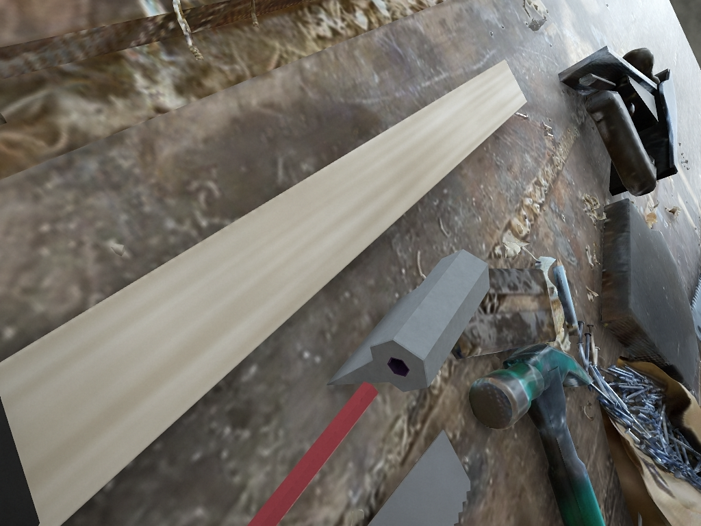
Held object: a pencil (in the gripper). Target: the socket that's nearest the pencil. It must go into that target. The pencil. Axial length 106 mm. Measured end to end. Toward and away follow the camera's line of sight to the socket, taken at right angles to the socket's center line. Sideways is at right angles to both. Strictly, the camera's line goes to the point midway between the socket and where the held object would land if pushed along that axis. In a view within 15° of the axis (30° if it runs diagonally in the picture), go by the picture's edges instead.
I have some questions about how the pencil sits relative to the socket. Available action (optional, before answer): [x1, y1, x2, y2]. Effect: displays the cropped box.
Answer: [290, 320, 430, 460]
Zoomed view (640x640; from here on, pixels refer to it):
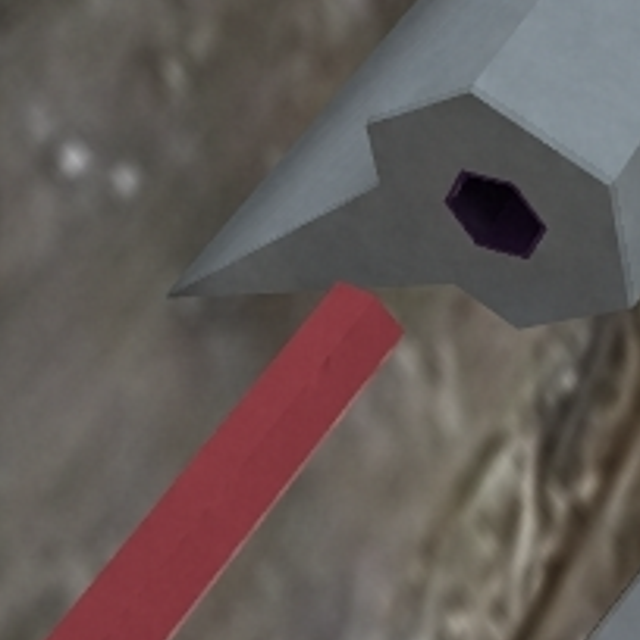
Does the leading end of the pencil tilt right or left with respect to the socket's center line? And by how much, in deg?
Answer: right, 2 degrees
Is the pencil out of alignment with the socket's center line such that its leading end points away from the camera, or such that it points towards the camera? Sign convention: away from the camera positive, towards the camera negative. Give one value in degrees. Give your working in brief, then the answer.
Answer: Leading end at (366, 316)
20 mm back along its center line: (173, 558)
If it were straight, that would be at (190, 551)
The difference has a component of 18.5 px away from the camera
At about 7.91 px/mm, that's 18.5 / 7.91 = 2.3 mm
Its rear end leans asin(2.3 / 20) = 7° that way, so its leading end points towards the camera
=> -7
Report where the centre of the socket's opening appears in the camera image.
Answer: (494, 214)
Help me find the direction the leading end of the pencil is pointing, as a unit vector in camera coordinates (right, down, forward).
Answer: [0.59, -0.55, 0.59]
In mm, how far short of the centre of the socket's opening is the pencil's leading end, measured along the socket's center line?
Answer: 11.5 mm
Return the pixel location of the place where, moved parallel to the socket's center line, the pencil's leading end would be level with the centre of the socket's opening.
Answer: (452, 201)
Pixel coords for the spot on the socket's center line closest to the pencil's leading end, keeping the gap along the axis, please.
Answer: (410, 332)
